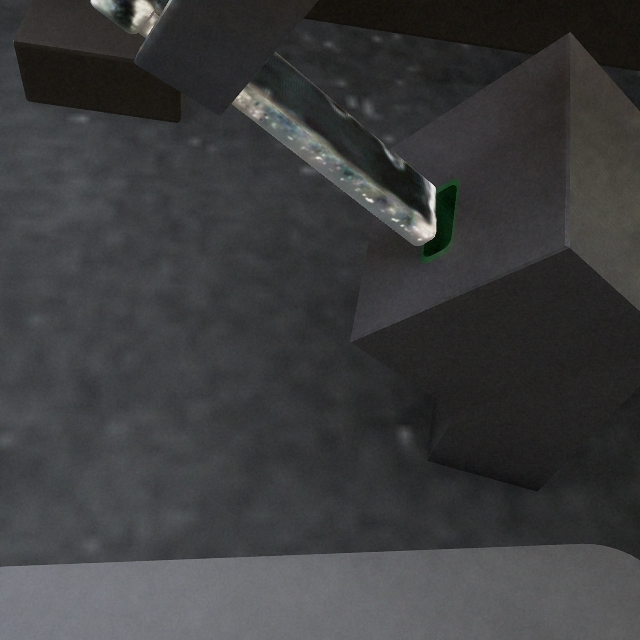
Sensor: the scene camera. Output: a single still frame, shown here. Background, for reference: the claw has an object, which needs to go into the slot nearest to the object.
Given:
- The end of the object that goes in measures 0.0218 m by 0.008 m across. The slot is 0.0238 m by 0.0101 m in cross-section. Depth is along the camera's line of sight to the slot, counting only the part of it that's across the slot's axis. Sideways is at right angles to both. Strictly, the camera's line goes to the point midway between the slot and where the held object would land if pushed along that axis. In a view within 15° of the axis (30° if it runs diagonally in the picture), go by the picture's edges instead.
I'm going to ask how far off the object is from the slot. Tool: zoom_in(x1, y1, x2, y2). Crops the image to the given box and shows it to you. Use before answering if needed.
zoom_in(180, 0, 510, 330)
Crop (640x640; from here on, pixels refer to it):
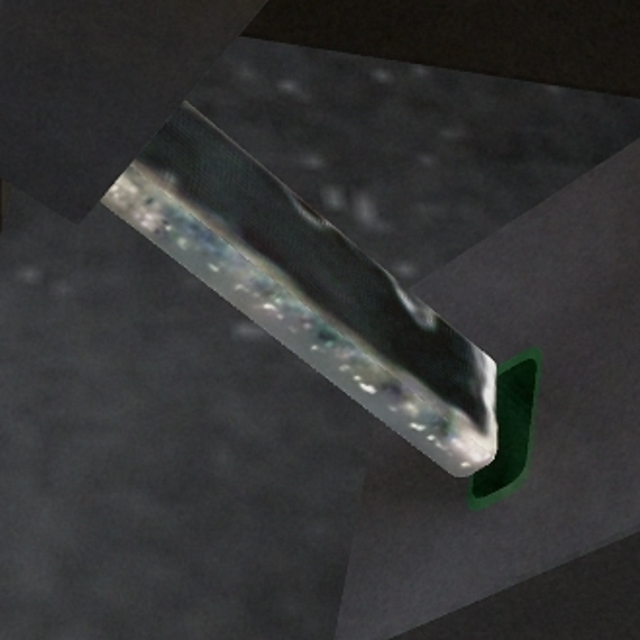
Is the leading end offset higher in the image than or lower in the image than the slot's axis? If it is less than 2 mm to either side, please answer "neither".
neither
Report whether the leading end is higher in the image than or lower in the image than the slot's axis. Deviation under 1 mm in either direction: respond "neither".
Lower
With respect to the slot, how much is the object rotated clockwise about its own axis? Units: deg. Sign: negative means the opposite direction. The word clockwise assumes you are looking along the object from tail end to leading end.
-8
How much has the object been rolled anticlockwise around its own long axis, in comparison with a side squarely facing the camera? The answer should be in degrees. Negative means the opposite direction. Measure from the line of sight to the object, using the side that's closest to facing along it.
-31
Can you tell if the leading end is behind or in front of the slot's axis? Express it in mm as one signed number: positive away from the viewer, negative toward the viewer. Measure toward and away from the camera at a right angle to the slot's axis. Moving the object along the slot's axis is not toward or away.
1.3
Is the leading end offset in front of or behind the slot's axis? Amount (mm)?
Behind, 1.3 mm
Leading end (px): (483,424)
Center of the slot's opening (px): (504,427)
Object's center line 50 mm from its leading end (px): (220,212)
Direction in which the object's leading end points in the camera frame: [0.74, 0.48, 0.46]
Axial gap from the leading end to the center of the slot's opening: 2.2 mm
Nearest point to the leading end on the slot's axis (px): (494,418)
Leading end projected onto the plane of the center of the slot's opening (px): (494,432)
